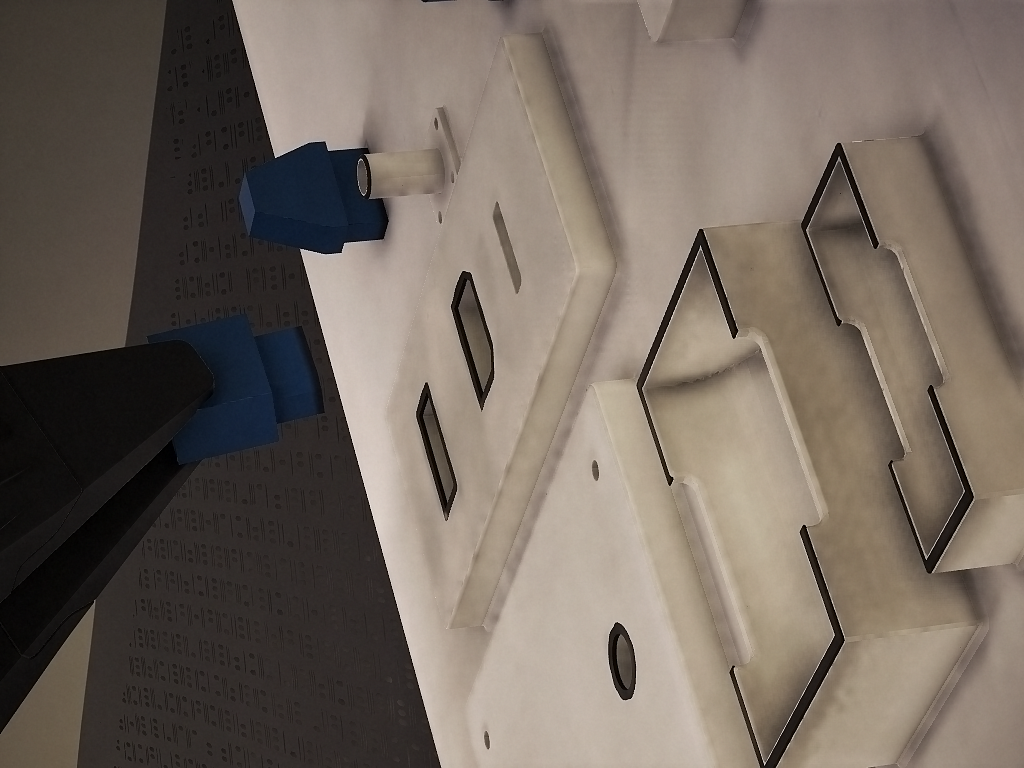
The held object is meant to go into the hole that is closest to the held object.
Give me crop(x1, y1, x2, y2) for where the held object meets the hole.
crop(180, 120, 610, 550)
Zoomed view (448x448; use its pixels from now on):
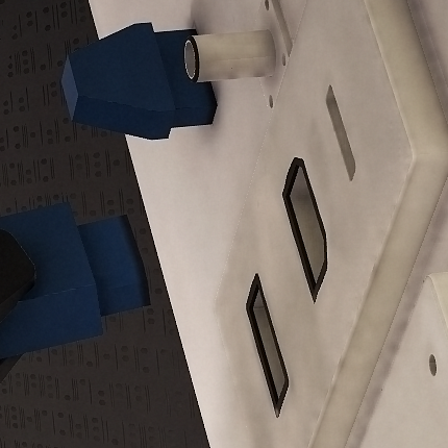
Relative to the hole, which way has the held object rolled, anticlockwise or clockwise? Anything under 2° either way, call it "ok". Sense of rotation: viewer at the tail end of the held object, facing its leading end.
Anticlockwise
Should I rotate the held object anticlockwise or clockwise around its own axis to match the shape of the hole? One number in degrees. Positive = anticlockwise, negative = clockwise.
-15
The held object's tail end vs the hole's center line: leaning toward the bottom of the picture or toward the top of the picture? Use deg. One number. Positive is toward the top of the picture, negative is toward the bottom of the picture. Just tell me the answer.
-7
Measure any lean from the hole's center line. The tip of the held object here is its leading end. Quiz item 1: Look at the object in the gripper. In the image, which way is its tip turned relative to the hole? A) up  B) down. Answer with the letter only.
A
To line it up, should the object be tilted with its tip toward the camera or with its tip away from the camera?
Tilt it 9° with its tip away from the camera.
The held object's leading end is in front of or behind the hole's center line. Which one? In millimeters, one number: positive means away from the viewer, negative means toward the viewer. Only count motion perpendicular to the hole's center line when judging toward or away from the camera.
+2.8
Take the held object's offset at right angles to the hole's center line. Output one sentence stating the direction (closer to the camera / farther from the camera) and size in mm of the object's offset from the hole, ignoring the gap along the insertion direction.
The object is 2.8 mm farther from the camera.
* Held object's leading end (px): [137, 255]
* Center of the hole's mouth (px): [306, 223]
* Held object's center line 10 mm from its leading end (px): [79, 269]
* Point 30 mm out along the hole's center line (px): [134, 240]
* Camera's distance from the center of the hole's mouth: 62.6 cm
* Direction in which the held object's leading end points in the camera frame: [0.96, -0.23, 0.15]
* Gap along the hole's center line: 29.1 mm
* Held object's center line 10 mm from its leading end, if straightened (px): [79, 261]
